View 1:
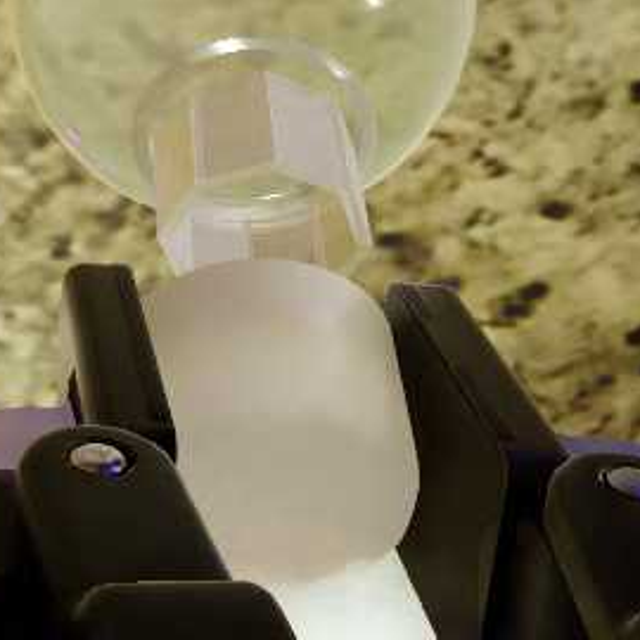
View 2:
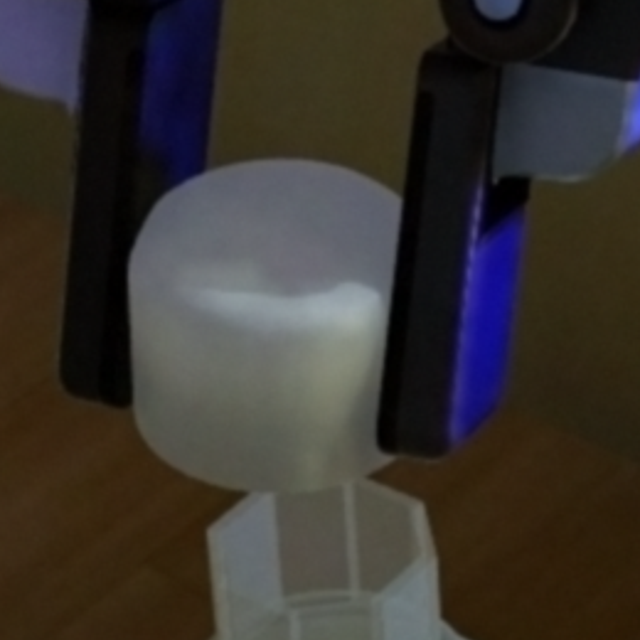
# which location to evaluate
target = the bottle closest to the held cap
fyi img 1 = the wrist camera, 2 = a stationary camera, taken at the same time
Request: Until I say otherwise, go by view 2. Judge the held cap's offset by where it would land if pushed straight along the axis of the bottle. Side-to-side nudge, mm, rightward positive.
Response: 2.7 mm
